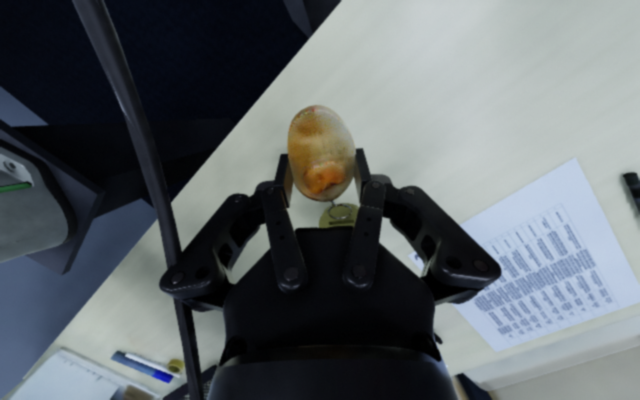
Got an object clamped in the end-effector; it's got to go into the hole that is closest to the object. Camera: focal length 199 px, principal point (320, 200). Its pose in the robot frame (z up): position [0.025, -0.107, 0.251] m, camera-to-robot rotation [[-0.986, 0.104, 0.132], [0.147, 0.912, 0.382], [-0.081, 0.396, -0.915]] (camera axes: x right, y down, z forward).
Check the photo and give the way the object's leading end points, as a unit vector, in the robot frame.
[0.02, 0.88, -0.47]
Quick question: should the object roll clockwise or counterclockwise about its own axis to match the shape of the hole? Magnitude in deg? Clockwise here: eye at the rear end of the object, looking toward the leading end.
clockwise, 1°
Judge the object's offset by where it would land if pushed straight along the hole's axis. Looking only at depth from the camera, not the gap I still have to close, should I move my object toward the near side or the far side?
Toward the near side.
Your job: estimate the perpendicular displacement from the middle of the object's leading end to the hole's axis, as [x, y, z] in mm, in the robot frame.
[0.0, 1.1, 2.1]
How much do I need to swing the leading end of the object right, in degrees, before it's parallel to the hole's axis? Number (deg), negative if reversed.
1
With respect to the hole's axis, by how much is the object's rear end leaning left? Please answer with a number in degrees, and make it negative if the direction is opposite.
-1
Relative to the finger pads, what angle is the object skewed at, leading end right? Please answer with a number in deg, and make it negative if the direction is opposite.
5
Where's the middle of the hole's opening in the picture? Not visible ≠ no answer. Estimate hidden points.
(341, 222)
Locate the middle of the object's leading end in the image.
(340, 218)
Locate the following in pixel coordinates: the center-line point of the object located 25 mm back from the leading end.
(338, 205)
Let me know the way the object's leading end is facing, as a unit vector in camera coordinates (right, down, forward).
[0.15, 0.62, 0.77]
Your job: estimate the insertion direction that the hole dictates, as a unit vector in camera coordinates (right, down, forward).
[0.17, 0.61, 0.77]
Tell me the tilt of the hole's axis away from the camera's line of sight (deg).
32°
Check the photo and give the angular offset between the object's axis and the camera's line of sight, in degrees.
33°
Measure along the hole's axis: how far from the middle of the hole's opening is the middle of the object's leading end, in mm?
3.9 mm
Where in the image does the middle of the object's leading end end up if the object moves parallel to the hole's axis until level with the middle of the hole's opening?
(341, 220)
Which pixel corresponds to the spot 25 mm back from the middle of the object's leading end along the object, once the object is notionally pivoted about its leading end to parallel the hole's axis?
(338, 205)
